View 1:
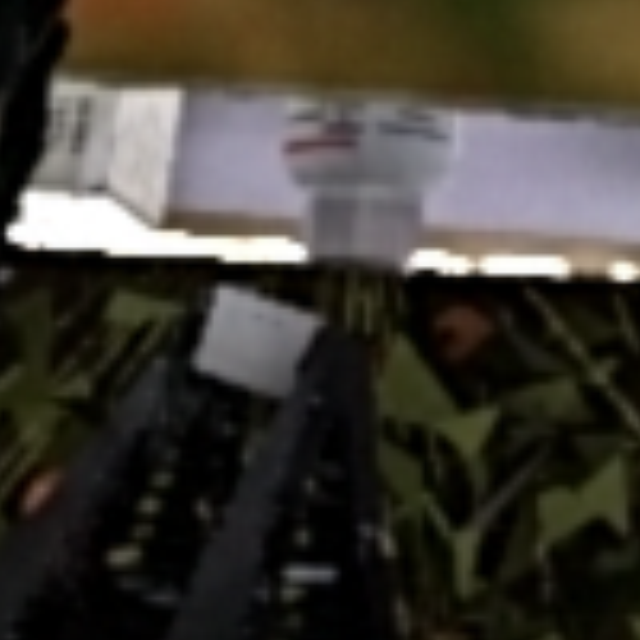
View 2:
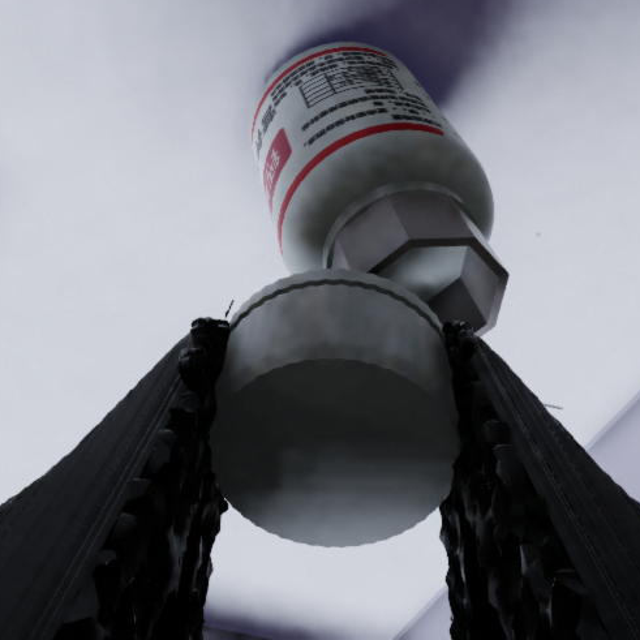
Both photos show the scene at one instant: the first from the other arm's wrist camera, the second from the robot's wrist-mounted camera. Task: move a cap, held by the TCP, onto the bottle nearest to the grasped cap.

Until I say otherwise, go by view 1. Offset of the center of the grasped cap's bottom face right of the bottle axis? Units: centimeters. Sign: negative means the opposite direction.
-1.2
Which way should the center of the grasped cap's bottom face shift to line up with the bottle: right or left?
right
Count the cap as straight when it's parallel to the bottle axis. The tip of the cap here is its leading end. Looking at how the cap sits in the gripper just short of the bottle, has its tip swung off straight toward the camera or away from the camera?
Its tip has swung 4° toward the camera.
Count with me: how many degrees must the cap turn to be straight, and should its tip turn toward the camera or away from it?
4 degrees, away from the camera.
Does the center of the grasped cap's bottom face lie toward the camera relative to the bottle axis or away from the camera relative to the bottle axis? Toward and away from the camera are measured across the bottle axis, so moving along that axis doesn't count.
away
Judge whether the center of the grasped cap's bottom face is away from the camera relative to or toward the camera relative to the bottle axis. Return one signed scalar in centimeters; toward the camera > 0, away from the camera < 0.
-0.9
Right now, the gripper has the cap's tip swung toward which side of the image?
Right
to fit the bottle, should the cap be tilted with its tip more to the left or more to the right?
left
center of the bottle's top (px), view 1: (357, 263)
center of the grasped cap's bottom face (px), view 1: (291, 310)
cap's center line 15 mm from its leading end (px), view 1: (263, 387)
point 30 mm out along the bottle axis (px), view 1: (339, 426)
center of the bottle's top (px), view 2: (428, 304)
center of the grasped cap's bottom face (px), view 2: (335, 365)
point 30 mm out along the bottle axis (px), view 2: (519, 486)
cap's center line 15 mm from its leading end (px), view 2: (333, 456)
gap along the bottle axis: 0.9 cm
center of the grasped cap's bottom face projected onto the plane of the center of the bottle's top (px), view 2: (321, 320)
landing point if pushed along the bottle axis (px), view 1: (296, 265)
